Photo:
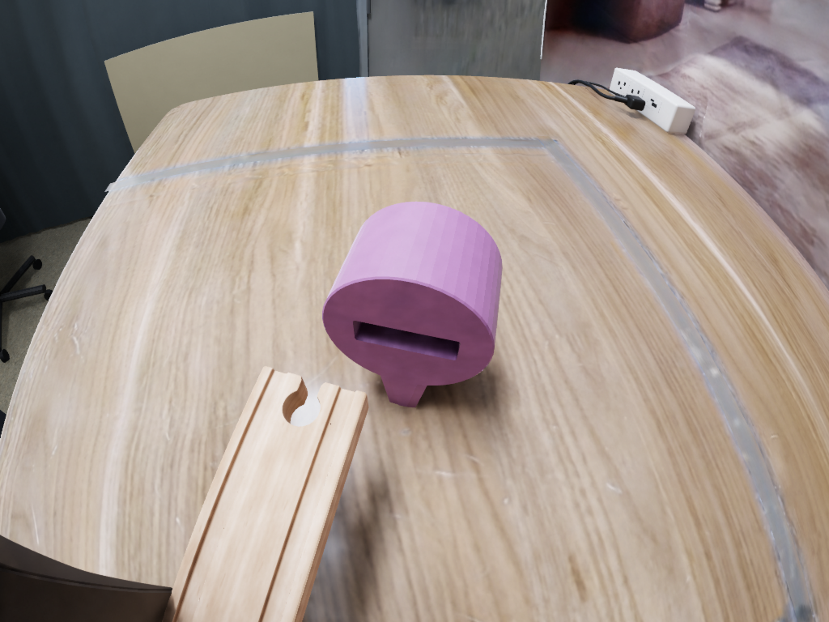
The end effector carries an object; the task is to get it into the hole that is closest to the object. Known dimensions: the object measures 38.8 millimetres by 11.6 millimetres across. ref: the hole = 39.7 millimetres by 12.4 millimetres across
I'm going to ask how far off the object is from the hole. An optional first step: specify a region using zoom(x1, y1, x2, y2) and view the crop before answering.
zoom(60, 122, 560, 622)
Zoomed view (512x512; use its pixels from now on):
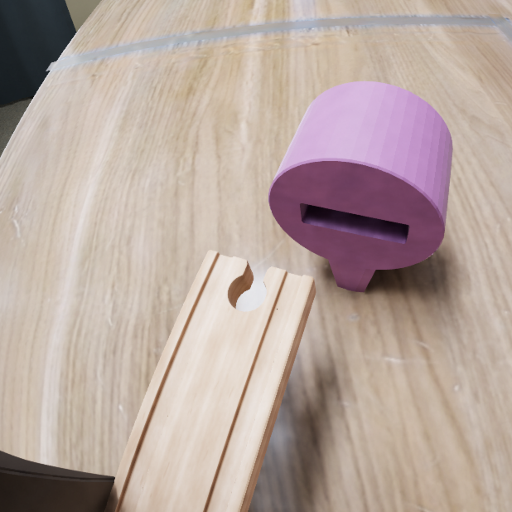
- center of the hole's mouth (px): (353, 224)
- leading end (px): (262, 270)
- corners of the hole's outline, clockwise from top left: (299, 202), (410, 225), (405, 244), (301, 222)
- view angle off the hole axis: 56°
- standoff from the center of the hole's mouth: 24.8 mm
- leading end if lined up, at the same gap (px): (336, 284)
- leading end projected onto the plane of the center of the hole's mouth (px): (284, 213)
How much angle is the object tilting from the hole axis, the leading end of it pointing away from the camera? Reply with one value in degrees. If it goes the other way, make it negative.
-1
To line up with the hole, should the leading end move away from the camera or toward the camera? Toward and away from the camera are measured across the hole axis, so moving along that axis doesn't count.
toward
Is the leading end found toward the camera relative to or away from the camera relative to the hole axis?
away
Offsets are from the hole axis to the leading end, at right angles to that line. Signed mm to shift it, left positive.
-25.1 mm
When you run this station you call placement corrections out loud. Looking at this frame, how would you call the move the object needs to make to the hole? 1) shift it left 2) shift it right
2
